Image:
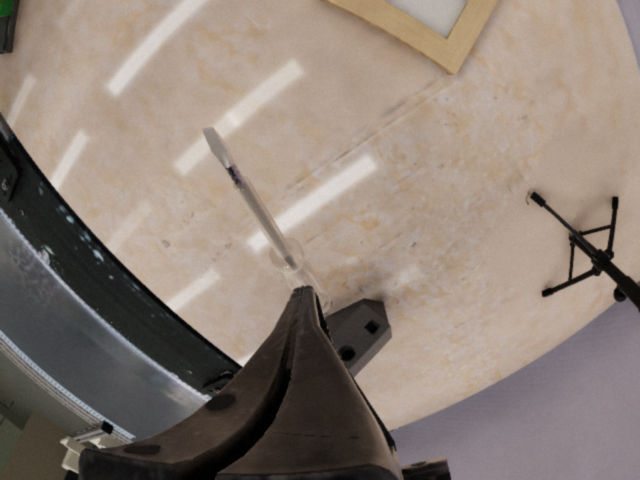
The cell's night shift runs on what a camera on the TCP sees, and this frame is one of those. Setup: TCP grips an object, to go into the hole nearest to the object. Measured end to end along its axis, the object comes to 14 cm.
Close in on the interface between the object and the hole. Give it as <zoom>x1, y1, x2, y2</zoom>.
<zoom>240, 240, 390, 390</zoom>
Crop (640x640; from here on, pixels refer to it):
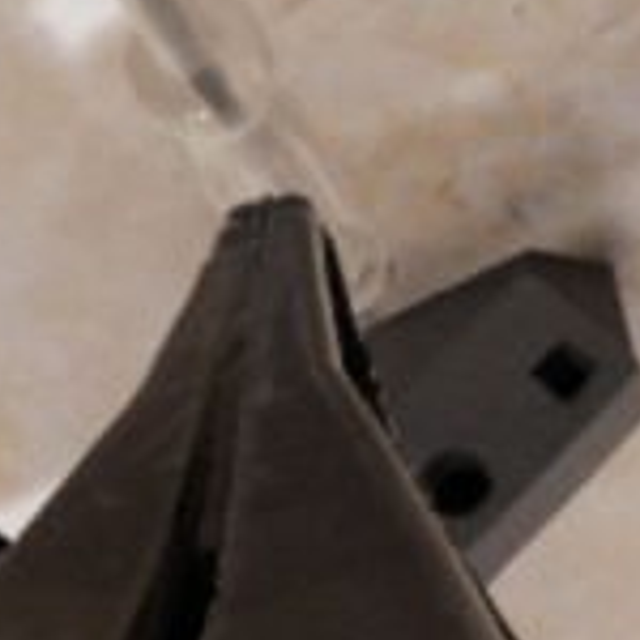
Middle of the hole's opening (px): (456, 482)
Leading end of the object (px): (344, 283)
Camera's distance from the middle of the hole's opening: 30.7 cm
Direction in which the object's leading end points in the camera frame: [0.19, 0.47, 0.86]
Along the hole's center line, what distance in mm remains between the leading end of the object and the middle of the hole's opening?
Hard to tell from this far: roughly 107 to 139 mm. A closer look would help.
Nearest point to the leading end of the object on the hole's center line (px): (318, 287)
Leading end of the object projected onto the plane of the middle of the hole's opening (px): (472, 480)
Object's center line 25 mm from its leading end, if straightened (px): (298, 210)
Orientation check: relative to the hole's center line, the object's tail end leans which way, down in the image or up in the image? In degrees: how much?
5° down
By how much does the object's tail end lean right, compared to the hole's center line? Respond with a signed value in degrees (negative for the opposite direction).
+2
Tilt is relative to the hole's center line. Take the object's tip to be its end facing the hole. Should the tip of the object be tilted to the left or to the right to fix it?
The tip should be tilted to the right.
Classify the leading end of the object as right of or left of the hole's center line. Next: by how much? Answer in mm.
3.8 mm right
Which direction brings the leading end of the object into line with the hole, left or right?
Left
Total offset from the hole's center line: 3.8 mm
